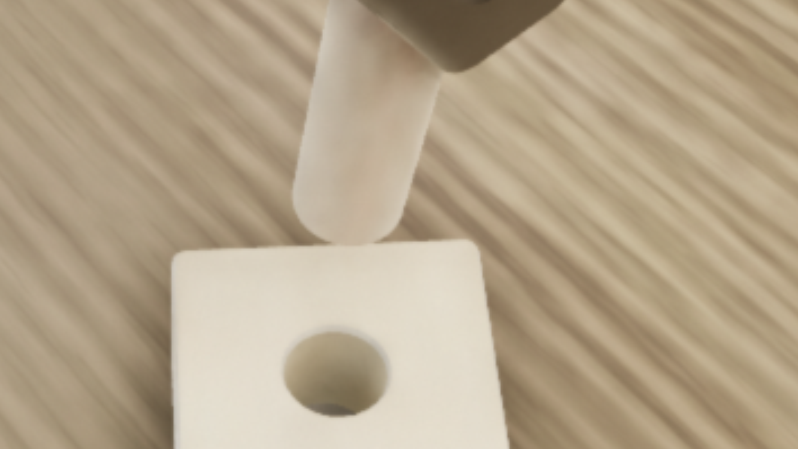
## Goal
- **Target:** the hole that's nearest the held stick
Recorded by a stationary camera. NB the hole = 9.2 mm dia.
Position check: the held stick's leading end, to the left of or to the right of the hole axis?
left
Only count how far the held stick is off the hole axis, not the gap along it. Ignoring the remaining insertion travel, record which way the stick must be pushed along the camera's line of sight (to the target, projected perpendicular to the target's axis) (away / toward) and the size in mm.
Toward, 4 mm
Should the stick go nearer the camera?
Yes
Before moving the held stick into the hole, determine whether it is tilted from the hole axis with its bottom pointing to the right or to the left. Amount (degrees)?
left, 3.6°
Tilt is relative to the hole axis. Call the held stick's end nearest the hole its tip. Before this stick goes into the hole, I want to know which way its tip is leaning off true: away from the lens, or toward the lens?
Away from the lens
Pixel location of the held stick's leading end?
(347, 202)
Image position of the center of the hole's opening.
(336, 368)
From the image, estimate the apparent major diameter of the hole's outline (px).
107 px
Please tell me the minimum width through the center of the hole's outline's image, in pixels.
88 px
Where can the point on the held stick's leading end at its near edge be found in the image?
(340, 247)
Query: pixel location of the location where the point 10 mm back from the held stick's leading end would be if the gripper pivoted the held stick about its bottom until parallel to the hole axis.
(358, 117)
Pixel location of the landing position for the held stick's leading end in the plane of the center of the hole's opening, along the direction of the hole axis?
(328, 334)
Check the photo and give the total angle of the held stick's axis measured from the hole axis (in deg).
4.1°
